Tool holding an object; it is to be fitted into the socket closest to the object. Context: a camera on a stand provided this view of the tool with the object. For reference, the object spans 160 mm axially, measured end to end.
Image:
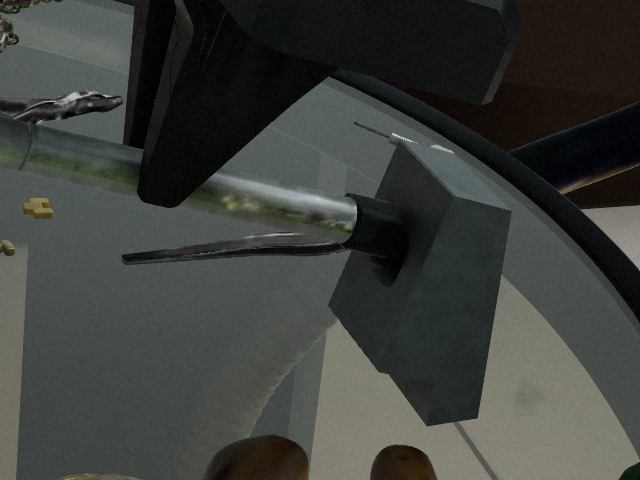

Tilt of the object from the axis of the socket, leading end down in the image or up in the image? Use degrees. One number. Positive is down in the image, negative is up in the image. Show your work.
Leading end at [390, 230]
50 mm back along its center line: [230, 194]
If it were straight, that would be at [231, 190]
The difference has a component of 3.5 px down in the image
At about 3.76 px/mm, that's 3.5 / 3.76 = 0.9 mm
Its tail end leans asin(0.9 / 50) = 1° that way, so its leading end points up in the image
Answer: -1
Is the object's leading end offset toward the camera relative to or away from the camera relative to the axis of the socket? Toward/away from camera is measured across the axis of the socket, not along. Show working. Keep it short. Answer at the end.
Leading end at [390, 230], socket at [389, 253]
Gap along the axis ≈ 2.4 mm
Pushed straight in, it lands at [397, 232]
Its miss has a component of 3.0 px toward the camera
Scale that way ≈ 1.79 px/mm
Offset = 3.0 / 1.79 = 1.7 mm
Answer: Toward
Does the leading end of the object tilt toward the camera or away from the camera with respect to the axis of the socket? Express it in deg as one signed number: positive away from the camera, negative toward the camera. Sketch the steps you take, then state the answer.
If it were straight, the object would be seen about 60° from end-on
It's seen about 61° from end-on
Its tail end leans 61 - 60 = 1° away from the camera, so its leading end points toward the camera
Answer: -1
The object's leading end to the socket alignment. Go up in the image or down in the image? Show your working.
Leading end at [390, 230], socket at [389, 253]
Gap along the axis ≈ 2.4 mm
Pushed straight in, it lands at [397, 232]
Its miss has a component of 22.1 px up in the image
Scale that way ≈ 3.6 px/mm
Offset = 22.1 / 3.6 = 6.1 mm
Answer: Down
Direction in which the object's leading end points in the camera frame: [0.87, 0.19, 0.46]
